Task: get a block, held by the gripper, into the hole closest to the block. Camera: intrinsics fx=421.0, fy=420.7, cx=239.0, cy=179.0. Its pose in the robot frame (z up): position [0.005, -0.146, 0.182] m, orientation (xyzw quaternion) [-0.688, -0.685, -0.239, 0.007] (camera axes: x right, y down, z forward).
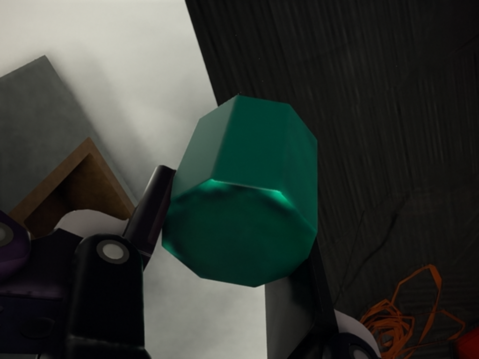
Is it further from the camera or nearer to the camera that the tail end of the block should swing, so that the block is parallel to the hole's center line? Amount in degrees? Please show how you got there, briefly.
If it were straight, the block would be seen about 65° from end-on
It's seen about 54° from end-on
Its tail end leans 65 - 54 = 11° nearer to the camera, so its leading end points further from the camera
So: Further, 11°
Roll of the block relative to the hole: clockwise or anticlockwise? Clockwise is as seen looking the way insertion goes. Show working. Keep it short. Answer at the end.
Across its leading end, its midline runs from (177, 192) to (216, 230)
Matched to the hole, that would run from (178, 190) to (215, 233)
So it's rolled about 7° anticlockwise
So: Anticlockwise
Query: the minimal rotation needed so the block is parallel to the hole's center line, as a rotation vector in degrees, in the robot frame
[-8, 3, -12]
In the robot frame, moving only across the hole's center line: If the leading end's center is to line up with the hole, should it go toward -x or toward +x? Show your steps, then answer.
Move toward the bottom of the picture ≈ -3.8 mm, along [0.89, 0.18, 0.43]
Move further from the camera ≈ -0.5 mm, along [0.24, 0.61, -0.75]
x: -3.8 × 0.89 + -0.5 × 0.24 = -3.5 mm
So: -x
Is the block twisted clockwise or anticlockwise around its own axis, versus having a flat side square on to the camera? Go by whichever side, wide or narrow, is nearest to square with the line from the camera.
Anticlockwise
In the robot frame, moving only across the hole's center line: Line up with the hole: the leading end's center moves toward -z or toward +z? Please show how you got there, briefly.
Move toward the bottom of the picture ≈ -3.8 mm, along [0.89, 0.18, 0.43]
Move further from the camera ≈ -0.5 mm, along [0.24, 0.61, -0.75]
z: -3.8 × 0.43 + -0.5 × -0.75 = -1.3 mm
So: -z
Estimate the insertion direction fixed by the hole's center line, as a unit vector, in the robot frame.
[0.40, -0.77, -0.50]
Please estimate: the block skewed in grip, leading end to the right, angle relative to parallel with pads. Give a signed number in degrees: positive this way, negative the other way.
-26
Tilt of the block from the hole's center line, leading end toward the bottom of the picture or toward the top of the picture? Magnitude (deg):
Down, 9°
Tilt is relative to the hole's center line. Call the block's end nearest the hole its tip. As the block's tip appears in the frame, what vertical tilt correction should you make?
Tip tilted up
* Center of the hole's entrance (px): (94, 229)
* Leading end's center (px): (197, 212)
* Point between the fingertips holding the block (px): (226, 224)
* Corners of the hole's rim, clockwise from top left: (90, 151), (143, 234), (99, 318), (22, 222)
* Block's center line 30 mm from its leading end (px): (277, 173)
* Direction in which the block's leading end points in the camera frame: [-0.78, 0.40, 0.49]
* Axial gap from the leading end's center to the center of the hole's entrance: 37.8 mm
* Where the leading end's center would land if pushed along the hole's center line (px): (98, 239)
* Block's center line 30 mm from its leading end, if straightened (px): (289, 186)
